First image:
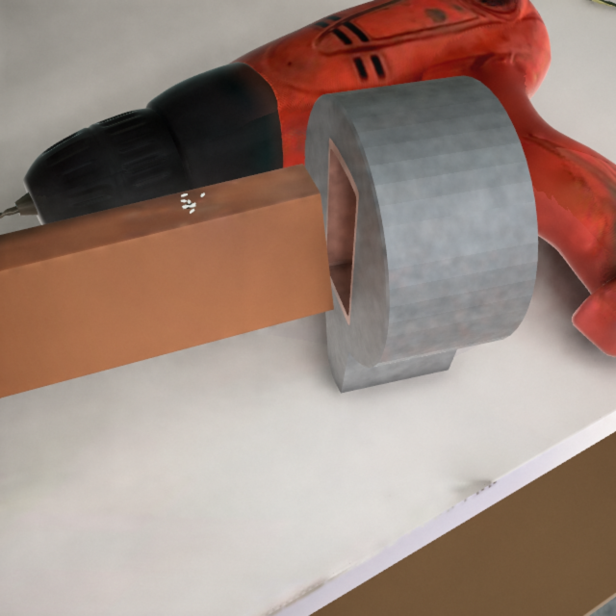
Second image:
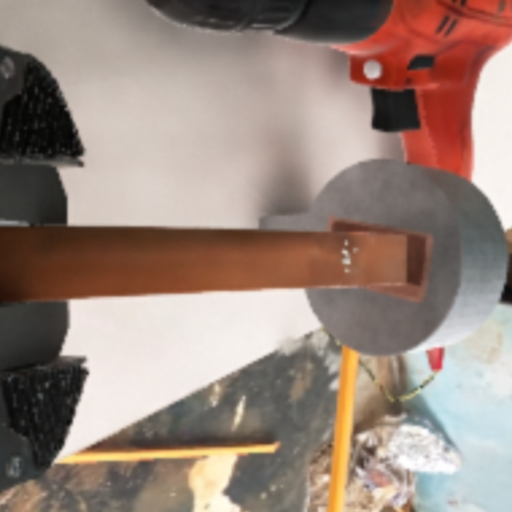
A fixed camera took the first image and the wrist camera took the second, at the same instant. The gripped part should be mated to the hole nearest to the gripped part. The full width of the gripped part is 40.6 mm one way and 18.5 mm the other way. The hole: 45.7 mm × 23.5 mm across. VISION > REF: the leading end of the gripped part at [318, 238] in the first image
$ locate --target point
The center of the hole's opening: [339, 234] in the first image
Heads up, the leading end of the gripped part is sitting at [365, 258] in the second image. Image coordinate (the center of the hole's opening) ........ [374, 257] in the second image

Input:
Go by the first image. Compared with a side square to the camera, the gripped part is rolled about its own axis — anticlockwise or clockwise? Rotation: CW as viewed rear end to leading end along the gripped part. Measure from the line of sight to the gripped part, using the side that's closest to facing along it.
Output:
Clockwise
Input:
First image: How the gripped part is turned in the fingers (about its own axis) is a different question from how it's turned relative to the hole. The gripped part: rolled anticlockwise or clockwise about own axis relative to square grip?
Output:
Clockwise
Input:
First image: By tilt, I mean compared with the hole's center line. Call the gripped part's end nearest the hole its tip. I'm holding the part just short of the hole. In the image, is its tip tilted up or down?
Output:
Up
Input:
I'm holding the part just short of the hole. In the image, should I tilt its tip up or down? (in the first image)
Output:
Down
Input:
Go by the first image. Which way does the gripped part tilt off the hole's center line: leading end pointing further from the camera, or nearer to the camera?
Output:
Nearer
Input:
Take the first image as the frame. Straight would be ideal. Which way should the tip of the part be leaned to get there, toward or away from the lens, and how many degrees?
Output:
Away from the lens, 2.6°
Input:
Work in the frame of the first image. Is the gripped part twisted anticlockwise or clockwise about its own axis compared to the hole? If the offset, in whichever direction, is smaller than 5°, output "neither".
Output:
Anticlockwise
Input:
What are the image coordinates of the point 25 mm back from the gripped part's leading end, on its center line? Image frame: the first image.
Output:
[233, 259]
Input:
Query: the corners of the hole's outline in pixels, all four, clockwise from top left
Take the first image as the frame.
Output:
[330, 144], [356, 194], [348, 317], [326, 266]
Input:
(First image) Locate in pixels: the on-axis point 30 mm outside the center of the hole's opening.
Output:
[237, 252]
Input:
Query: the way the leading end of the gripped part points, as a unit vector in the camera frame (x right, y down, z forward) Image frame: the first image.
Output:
[0.96, -0.25, 0.14]
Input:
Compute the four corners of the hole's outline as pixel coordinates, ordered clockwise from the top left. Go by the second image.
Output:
[333, 220], [428, 237], [419, 298], [325, 276]
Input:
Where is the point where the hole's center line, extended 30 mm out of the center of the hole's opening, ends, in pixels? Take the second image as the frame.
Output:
[327, 257]
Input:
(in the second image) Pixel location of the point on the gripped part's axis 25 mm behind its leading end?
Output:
[320, 257]
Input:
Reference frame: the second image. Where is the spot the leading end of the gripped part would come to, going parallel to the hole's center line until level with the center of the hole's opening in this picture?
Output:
[374, 258]
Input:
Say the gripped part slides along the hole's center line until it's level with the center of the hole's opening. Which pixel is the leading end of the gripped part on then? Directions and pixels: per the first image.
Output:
[339, 234]
